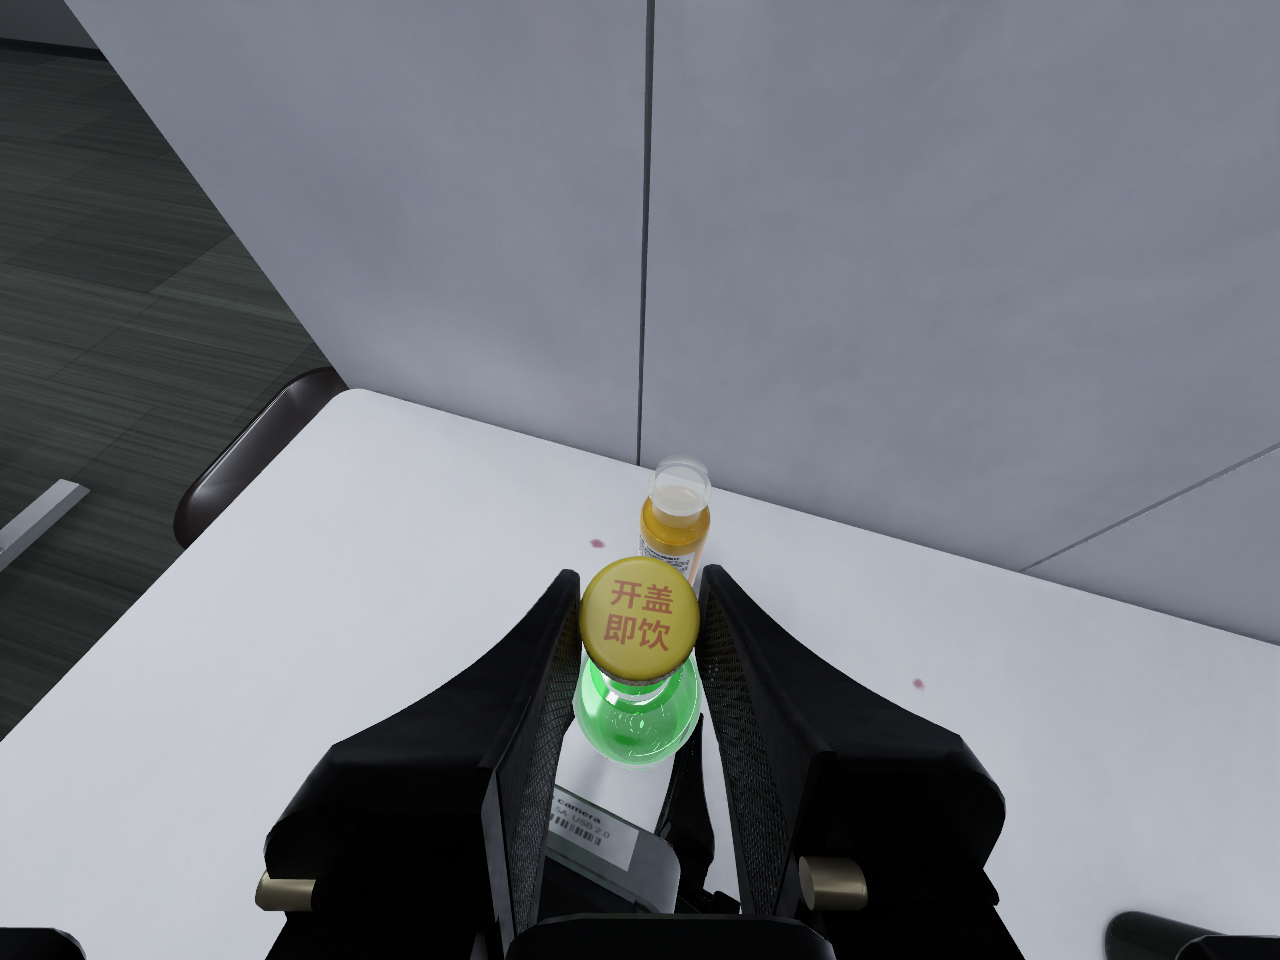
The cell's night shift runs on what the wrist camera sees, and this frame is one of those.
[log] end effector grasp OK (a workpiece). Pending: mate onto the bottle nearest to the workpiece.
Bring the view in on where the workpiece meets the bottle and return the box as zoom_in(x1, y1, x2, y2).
zoom_in(560, 550, 740, 730)
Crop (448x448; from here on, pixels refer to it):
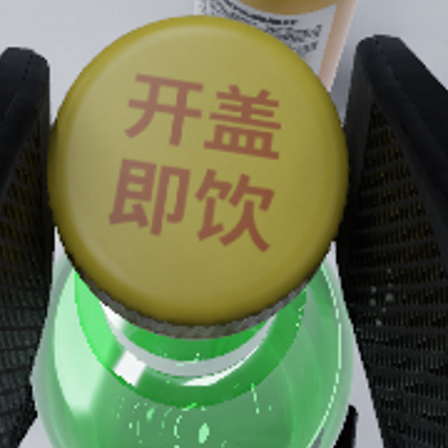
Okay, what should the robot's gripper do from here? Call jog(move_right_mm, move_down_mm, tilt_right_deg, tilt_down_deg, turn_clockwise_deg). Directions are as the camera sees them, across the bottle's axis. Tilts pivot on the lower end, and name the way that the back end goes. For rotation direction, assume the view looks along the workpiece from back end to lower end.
jog(-0.7, 0.4, -1, -6, 0)
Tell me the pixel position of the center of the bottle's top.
(189, 253)
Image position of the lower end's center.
(195, 187)
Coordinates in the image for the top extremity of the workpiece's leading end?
(196, 50)
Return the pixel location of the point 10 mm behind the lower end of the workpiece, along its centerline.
(197, 170)
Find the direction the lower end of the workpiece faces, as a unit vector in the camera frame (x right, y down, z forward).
[-0.02, 0.45, 0.89]
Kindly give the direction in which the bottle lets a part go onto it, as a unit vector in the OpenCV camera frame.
[-0.01, 0.55, 0.84]
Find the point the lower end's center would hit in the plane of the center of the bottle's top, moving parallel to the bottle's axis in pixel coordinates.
(194, 250)
